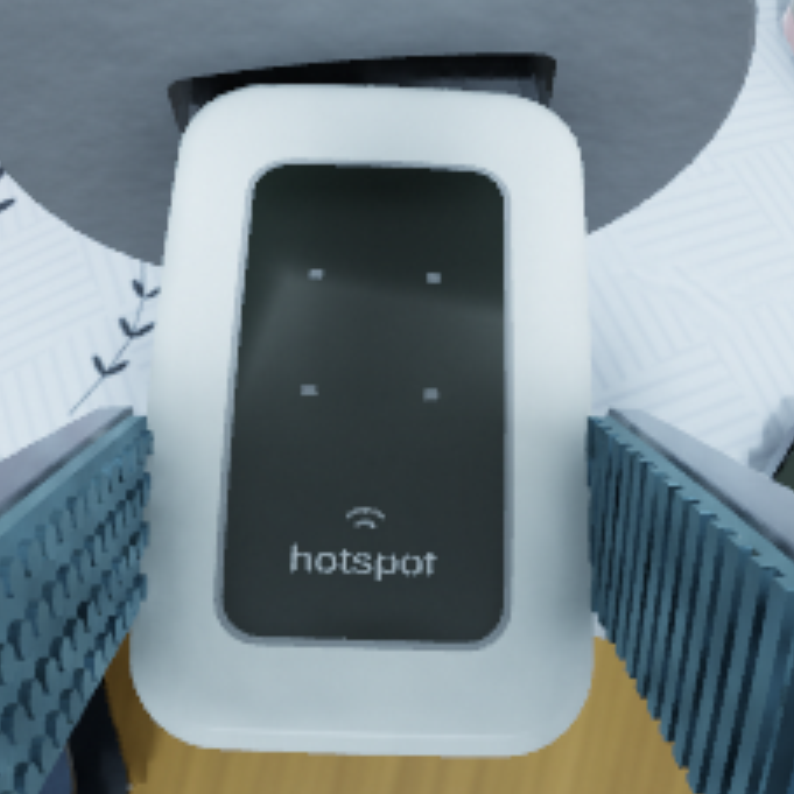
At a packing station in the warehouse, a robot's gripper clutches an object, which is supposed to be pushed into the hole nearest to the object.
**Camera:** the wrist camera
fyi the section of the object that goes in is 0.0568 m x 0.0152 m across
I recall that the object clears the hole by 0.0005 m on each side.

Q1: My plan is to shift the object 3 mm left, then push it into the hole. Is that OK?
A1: No. Tilt the object's tail end 6.0° right and 5.6° closer to the camera, pivoting on its leading end. Twist it 2.6° counterclockwise, as seen from its tail end. Then make that move, and guide it straight in.

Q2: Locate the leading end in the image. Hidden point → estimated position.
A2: (382, 107)

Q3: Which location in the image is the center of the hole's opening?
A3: (363, 95)

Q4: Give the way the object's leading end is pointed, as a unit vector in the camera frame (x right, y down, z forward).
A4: [0.03, -0.99, 0.10]

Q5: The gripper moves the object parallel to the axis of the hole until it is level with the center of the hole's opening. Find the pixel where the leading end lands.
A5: (381, 95)

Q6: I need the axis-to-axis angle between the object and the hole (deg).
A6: 8.2
